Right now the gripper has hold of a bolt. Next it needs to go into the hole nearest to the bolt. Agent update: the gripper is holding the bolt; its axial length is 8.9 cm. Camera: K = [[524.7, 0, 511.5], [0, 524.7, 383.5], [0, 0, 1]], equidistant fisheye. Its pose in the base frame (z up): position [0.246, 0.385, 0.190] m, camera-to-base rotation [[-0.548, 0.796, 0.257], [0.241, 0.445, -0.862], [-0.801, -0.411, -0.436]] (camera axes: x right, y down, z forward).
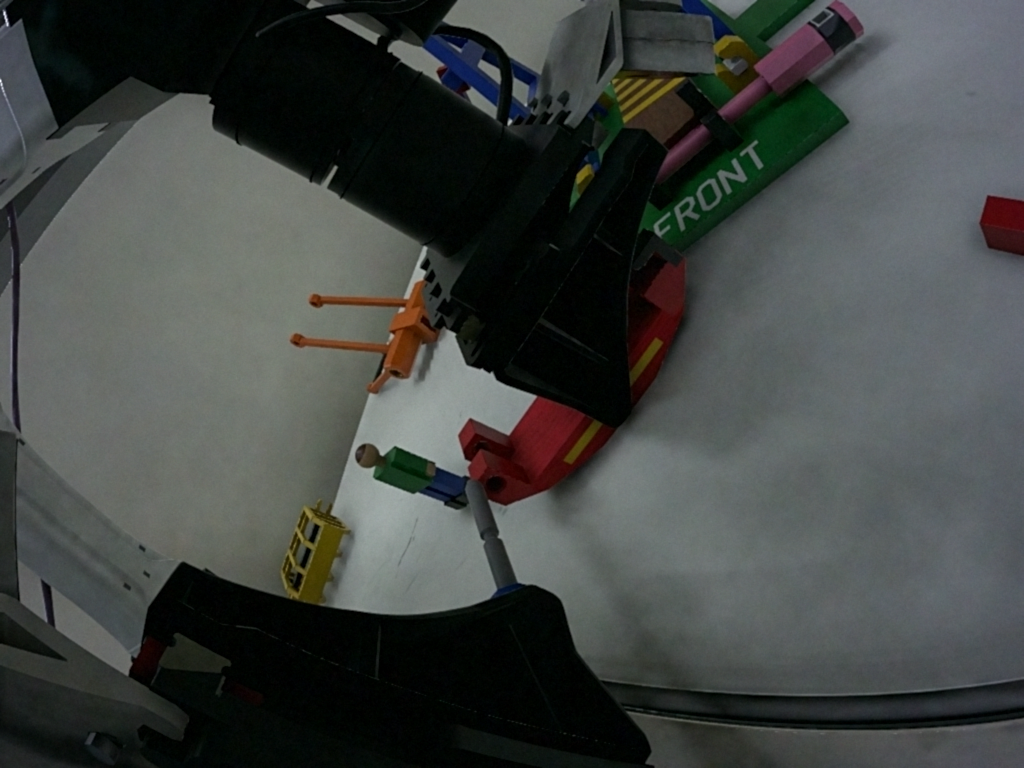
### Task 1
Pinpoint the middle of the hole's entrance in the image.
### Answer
(482, 449)
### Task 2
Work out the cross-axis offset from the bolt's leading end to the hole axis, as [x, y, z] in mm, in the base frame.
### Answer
[-2.9, -0.2, -11.1]
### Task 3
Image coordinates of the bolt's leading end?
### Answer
(472, 482)
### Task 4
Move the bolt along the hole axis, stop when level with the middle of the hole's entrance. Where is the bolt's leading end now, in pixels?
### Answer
(460, 446)
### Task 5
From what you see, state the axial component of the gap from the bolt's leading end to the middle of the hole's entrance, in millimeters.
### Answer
29 mm
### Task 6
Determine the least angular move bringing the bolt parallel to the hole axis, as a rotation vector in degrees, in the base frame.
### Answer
[0, 0, 0]
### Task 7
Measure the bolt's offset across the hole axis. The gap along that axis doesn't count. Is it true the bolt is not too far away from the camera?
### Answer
Yes
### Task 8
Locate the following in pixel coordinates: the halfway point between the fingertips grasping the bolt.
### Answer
(495, 605)
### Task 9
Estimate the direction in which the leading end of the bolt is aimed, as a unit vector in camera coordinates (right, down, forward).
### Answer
[-0.26, -0.45, 0.86]
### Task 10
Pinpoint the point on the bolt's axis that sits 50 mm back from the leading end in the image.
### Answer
(499, 562)
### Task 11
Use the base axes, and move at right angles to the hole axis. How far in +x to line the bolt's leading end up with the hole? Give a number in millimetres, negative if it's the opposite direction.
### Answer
-3
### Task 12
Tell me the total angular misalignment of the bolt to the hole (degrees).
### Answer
0°
